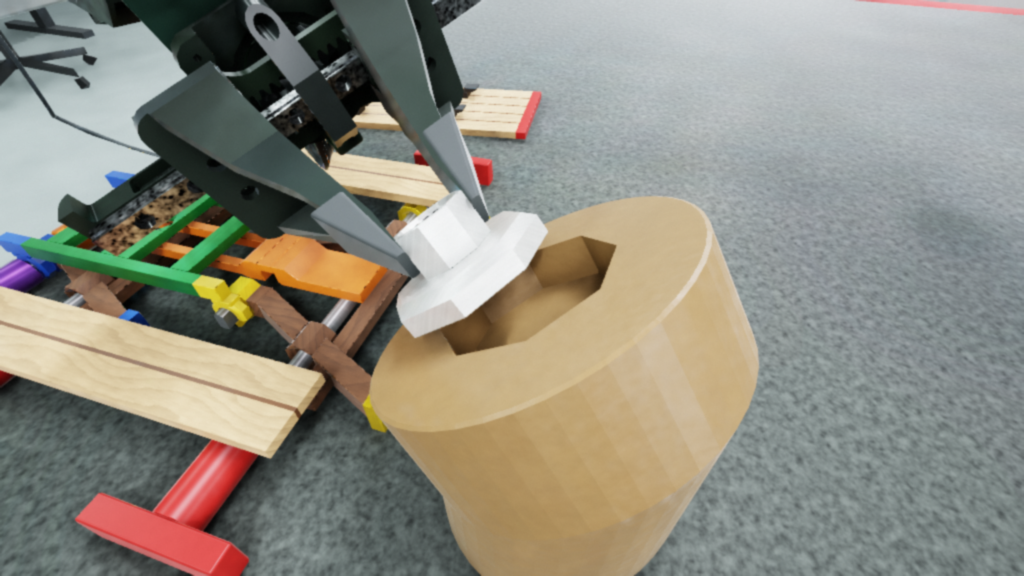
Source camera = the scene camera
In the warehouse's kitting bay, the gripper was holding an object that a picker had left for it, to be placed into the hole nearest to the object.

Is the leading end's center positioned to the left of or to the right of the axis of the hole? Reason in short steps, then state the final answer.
Leading end at (475, 278), hole at (524, 289)
Gap along the axis ≈ 6.8 mm
Pushed straight in, it lands at (487, 297)
Its miss has a component of 36.1 px to the left
Scale that way ≈ 3.53 px/mm
Offset = 36.1 / 3.53 = 10.2 mm
So: left

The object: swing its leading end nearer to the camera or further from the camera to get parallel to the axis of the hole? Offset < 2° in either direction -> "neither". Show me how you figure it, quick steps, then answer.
If it were straight, the object would be seen about 72° from end-on
It's seen about 75° from end-on
Its rear end leans 75 - 72 = 3° further from the camera, so its leading end points nearer to the camera
So: further

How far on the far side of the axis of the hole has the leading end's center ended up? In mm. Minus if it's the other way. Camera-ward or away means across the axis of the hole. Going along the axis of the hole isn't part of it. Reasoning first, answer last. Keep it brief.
Leading end at (475, 278), hole at (524, 289)
Gap along the axis ≈ 6.8 mm
Pushed straight in, it lands at (487, 297)
Its miss has a component of 12.2 px further from the camera
Scale that way ≈ 1.28 px/mm
Offset = 12.2 / 1.28 = 9.5 mm
So: 9.5

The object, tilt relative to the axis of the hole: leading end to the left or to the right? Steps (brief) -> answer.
Leading end at (475, 278)
20 mm back along its center line: (432, 223)
If it were straight, that would be at (439, 219)
The difference has a component of 7.3 px to the left
At about 3.66 px/mm, that's 7.3 / 3.66 = 2.0 mm
Its rear end leans asin(2.0 / 20) = 6° that way, so its leading end points to the right
So: right

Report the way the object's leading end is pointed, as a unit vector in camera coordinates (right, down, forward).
[0.57, 0.76, 0.31]

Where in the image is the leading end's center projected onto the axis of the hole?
(513, 269)
